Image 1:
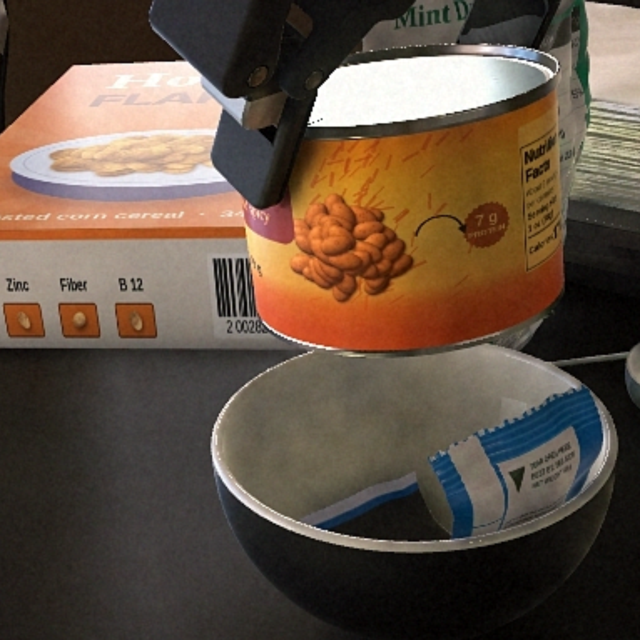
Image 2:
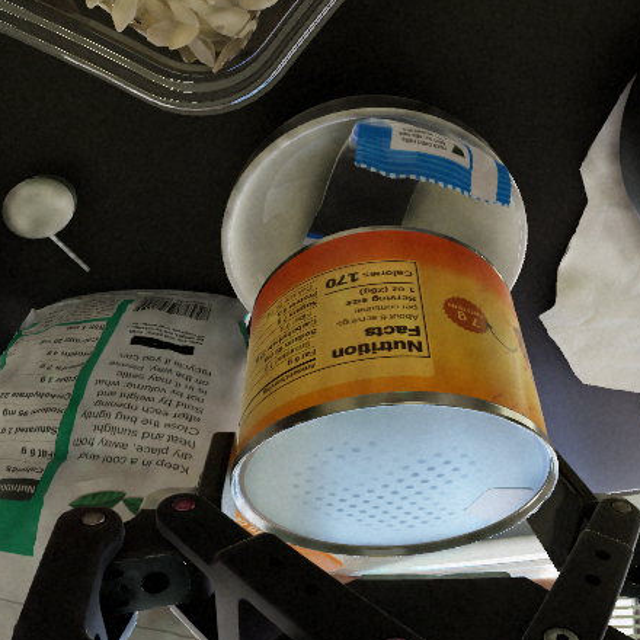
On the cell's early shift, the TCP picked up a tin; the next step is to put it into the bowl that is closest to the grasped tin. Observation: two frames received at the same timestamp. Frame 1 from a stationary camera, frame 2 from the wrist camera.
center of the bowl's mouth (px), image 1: x=409, y=426
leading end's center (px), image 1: x=407, y=293
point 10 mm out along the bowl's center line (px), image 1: x=408, y=396
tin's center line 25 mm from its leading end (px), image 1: x=399, y=207
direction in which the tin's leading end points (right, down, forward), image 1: [0.14, 0.91, 0.39]
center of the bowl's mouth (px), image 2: x=376, y=254
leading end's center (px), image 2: x=383, y=330
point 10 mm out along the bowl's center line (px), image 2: x=378, y=270
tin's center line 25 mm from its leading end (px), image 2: x=388, y=393
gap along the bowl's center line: 42.6 mm
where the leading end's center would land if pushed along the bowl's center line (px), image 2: x=375, y=255
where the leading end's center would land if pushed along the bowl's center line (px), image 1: x=410, y=425

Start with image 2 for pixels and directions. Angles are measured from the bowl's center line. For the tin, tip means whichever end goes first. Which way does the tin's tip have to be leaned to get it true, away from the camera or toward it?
Away

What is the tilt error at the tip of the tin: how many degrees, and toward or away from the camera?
5° toward the camera

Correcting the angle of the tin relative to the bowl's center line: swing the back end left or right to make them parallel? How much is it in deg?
1 degree right

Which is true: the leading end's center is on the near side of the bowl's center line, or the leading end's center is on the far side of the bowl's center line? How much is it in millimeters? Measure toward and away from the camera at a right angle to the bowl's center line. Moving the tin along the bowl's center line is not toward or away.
0.1 mm to the far side

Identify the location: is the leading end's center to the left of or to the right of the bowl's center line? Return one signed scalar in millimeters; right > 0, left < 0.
-0.6

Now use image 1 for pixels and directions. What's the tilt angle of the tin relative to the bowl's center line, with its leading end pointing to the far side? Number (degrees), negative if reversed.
-3

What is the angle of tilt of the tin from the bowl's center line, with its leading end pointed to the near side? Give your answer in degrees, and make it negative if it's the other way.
3
